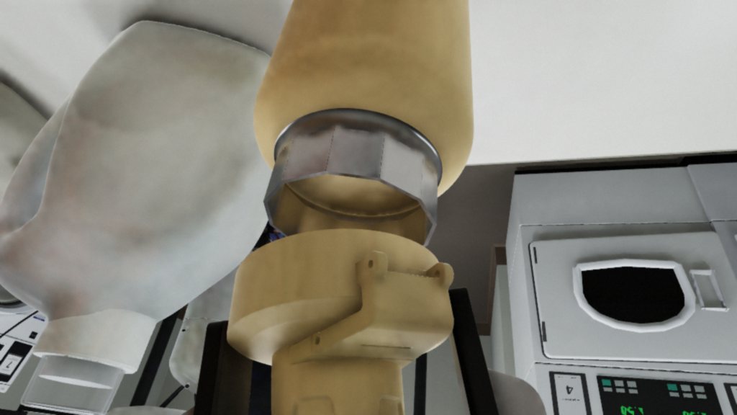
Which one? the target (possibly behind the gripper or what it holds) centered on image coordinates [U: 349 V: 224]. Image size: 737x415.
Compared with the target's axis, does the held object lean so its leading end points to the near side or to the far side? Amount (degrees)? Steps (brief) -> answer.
If it were straight, the held object would be seen about 69° from end-on
It's seen about 65° from end-on
Its tail end leans 69 - 65 = 4° to the near side, so its leading end points to the far side
=> 4° to the far side
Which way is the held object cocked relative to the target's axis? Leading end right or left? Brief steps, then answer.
Leading end at (340, 283)
30 mm back along its center line: (342, 375)
If it were straight, that would be at (326, 376)
The difference has a component of 15.7 px right
At about 3.32 px/mm, that's 15.7 / 3.32 = 4.7 mm
Its tail end leans asin(4.7 / 30) = 9° that way, so its leading end points left
=> left
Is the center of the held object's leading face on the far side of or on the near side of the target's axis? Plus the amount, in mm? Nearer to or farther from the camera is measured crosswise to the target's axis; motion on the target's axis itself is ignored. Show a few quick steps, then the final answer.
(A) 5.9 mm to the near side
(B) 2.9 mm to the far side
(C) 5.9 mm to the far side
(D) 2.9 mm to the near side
Leading end at (340, 283), target at (349, 224)
Gap along the axis ≈ 21.6 mm
Pushed straight on, it lands at (349, 228)
Its miss has a component of 3.8 px to the far side
Scale that way ≈ 1.32 px/mm
Offset = 3.8 / 1.32 = 2.9 mm
=> B
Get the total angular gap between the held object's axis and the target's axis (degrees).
10
